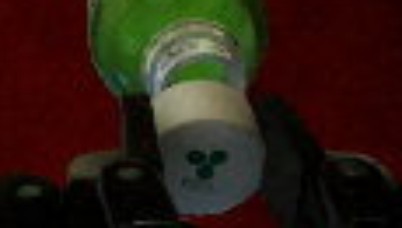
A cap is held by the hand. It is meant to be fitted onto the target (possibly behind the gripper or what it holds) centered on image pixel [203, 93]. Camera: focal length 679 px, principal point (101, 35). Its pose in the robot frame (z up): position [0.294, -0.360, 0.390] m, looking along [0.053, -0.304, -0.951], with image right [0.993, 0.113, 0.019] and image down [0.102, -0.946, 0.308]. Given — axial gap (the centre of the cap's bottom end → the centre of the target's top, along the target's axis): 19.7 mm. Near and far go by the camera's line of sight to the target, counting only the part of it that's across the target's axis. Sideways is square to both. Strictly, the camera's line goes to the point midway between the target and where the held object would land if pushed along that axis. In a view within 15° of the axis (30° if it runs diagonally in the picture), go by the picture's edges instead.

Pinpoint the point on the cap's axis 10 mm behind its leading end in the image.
(201, 150)
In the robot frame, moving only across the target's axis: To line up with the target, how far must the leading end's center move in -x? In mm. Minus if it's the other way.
-5
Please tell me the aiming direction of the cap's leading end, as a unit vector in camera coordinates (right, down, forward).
[-0.02, -0.47, 0.88]
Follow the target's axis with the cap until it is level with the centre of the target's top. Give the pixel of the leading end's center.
(185, 96)
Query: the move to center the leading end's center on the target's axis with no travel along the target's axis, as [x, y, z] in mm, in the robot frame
[4.9, 1.4, 0.0]
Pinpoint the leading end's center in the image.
(195, 126)
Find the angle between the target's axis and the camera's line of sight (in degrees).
25
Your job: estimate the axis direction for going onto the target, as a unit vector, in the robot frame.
[0.00, 0.00, -1.00]
